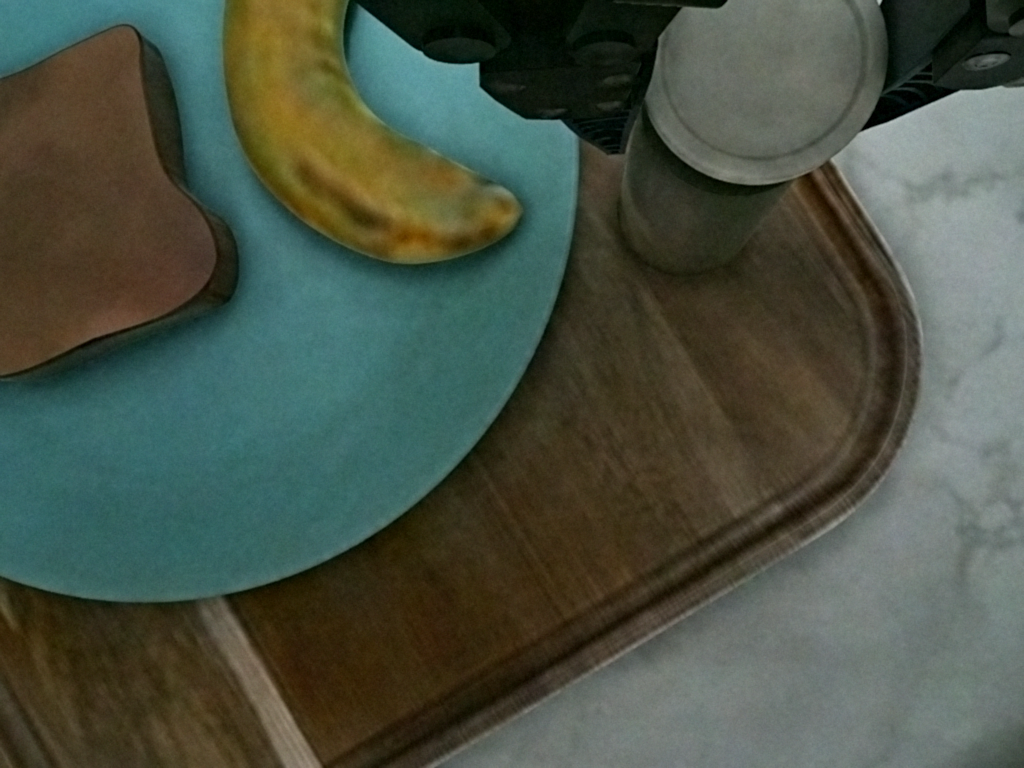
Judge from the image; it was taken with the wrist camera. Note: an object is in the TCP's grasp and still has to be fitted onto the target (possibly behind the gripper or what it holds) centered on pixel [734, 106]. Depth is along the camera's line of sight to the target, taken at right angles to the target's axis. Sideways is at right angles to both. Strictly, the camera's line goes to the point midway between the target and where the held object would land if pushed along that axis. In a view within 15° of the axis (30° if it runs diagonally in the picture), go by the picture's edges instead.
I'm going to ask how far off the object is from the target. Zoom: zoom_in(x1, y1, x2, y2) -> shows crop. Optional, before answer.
zoom_in(530, 0, 900, 370)
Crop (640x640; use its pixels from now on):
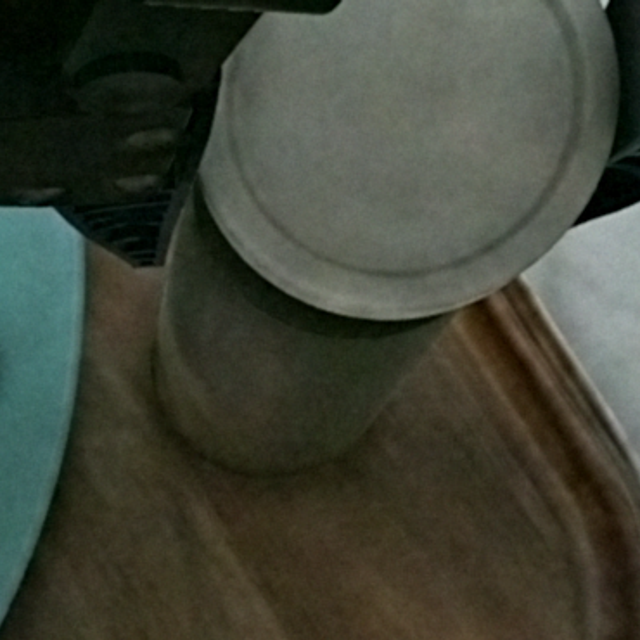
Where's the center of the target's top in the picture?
[354, 183]
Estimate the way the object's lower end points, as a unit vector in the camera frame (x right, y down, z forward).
[0.07, -0.02, 1.00]
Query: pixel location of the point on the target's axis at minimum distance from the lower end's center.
[401, 91]
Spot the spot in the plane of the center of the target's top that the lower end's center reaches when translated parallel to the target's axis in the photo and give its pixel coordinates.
[346, 204]
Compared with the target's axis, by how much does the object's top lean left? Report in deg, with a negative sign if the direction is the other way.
-2.0
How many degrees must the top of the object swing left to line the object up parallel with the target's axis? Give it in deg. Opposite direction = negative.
+2.0
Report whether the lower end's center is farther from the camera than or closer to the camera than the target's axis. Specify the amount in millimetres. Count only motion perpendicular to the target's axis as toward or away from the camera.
2.6 mm closer
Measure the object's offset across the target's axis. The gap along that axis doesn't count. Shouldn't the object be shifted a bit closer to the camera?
No
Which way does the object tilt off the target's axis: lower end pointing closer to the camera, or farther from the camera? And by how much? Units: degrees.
2.7° farther
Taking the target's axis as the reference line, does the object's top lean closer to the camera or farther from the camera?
Closer
